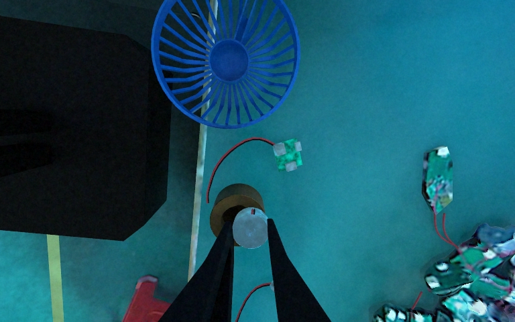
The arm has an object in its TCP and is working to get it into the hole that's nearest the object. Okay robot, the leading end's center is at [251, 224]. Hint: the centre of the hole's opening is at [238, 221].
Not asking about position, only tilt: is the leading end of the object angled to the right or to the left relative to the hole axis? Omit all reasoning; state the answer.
right
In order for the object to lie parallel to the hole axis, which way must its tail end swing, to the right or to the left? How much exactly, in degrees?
4° right
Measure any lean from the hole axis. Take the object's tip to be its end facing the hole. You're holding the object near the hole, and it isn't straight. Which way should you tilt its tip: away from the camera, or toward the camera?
toward
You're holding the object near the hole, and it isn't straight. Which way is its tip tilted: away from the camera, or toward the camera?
away
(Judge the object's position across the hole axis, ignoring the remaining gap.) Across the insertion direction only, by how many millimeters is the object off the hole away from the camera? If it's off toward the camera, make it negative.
-1 mm
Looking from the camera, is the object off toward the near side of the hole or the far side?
Near side
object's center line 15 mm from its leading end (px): [250, 233]
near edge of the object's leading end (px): [251, 207]
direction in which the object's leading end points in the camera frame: [0.02, -0.12, 0.99]
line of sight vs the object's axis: 22°
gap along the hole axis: 0.6 cm
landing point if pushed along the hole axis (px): [251, 220]
